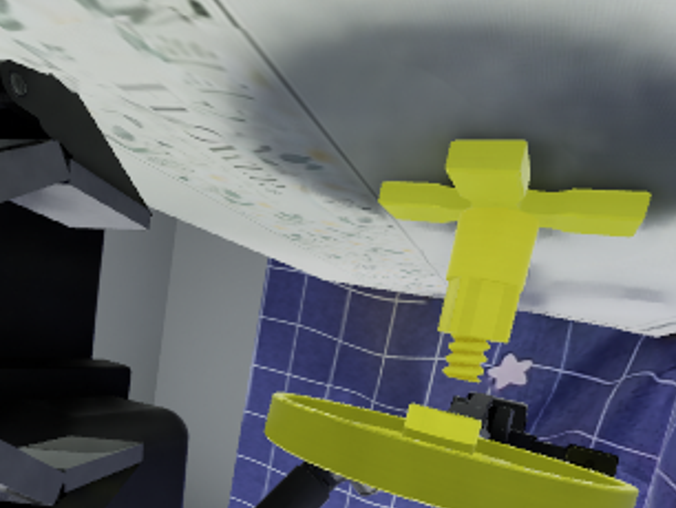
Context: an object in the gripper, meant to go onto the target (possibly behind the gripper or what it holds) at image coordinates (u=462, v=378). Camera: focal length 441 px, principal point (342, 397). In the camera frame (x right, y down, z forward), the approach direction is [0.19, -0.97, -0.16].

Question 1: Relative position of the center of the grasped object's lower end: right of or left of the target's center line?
left
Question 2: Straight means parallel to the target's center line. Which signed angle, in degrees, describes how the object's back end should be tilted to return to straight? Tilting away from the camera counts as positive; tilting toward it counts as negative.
+7.9°
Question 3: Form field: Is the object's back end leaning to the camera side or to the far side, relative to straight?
The back end leans 7.9° to the camera side.
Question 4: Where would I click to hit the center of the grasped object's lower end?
(445, 411)
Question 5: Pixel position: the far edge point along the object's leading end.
(445, 411)
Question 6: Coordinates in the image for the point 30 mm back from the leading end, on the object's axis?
(432, 462)
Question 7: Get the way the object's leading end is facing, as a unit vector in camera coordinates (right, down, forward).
[0.24, -0.97, -0.03]
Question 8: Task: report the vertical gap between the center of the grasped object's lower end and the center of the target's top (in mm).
20.3 mm
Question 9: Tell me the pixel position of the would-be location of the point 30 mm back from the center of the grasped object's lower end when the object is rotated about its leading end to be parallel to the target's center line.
(433, 461)
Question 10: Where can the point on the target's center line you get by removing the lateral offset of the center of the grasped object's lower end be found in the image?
(454, 413)
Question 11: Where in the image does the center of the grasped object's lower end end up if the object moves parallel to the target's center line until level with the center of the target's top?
(453, 377)
